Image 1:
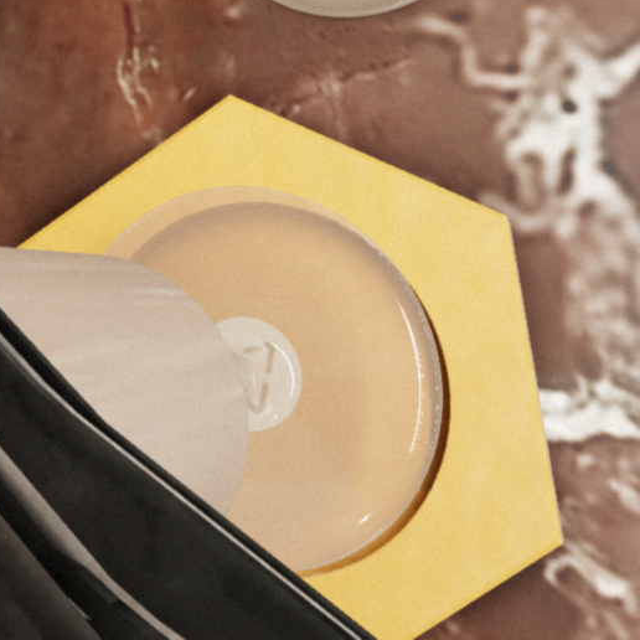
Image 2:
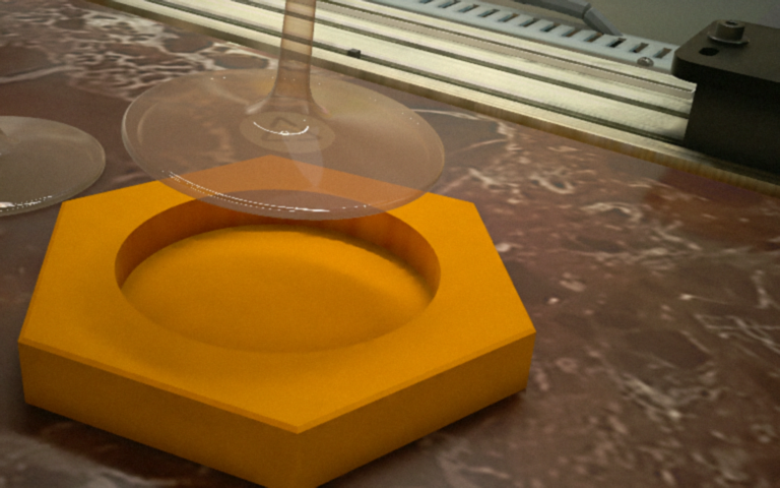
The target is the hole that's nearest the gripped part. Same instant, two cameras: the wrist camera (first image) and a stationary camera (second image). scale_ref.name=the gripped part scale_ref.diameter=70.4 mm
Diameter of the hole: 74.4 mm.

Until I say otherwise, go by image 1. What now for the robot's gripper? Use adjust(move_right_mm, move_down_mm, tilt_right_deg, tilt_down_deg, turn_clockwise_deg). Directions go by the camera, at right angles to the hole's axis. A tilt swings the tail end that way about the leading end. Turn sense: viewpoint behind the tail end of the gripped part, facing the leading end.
adjust(-3.1, 1.0, 1, -5, 0)
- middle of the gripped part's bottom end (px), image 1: (248, 372)
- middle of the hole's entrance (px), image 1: (260, 382)
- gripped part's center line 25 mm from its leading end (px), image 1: (220, 380)
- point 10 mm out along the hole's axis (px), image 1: (251, 381)
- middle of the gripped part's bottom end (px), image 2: (286, 139)
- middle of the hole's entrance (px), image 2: (280, 259)
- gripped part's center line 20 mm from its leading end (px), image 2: (295, 53)
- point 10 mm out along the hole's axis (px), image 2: (281, 221)
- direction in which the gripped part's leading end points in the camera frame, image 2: [-0.15, 0.85, 0.51]
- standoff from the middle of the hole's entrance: 29 mm
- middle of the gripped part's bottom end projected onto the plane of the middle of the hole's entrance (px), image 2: (283, 252)
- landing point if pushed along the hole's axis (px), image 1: (275, 377)

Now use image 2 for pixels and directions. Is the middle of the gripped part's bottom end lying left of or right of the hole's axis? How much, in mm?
1 mm right
